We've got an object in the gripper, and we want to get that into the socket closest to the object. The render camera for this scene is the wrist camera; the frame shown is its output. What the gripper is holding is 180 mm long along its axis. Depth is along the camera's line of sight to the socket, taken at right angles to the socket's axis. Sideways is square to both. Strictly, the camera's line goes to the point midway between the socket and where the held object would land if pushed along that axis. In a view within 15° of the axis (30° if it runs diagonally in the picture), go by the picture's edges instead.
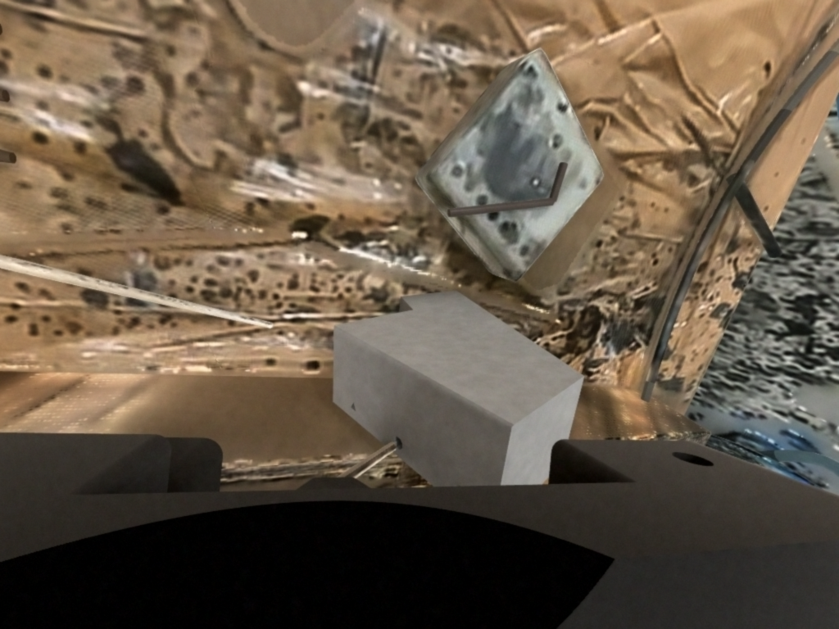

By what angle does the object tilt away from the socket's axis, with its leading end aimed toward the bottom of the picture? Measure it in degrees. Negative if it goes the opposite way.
-5
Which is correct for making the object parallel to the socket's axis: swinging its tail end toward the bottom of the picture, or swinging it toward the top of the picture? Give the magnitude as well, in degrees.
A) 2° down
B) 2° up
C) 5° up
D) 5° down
C
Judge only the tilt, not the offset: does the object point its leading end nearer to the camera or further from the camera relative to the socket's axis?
further
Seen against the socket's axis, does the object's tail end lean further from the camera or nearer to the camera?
nearer
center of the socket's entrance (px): (398, 443)
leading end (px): (394, 444)
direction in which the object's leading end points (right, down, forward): [0.61, -0.16, 0.78]
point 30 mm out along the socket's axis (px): (331, 478)
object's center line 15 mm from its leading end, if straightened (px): (363, 461)
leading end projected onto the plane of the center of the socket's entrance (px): (397, 443)
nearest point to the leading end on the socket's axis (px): (395, 444)
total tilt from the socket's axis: 8°
